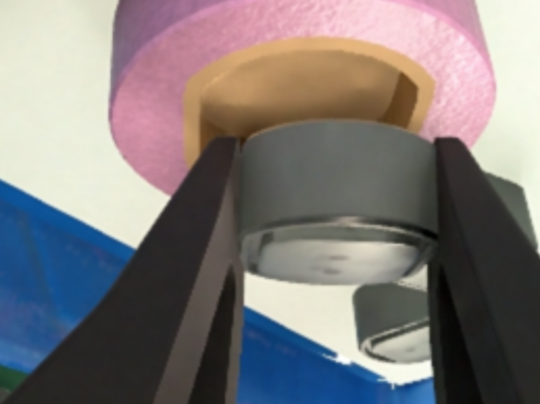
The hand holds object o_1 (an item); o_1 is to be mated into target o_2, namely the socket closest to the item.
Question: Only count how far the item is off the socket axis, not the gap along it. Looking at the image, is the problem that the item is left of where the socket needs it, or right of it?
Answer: It's right of it.
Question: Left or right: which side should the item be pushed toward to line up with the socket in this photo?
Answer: left
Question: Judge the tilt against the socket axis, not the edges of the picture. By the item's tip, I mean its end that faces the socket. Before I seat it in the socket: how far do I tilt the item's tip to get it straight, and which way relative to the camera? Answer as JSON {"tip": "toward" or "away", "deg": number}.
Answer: {"tip": "away", "deg": 10}
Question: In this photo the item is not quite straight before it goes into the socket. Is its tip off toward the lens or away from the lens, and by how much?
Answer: Toward the lens, 10°
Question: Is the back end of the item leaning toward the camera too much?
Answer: No
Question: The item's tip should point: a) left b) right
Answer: a
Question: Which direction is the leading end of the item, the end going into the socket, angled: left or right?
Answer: right
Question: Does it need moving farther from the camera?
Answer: No.
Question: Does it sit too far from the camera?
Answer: Yes.
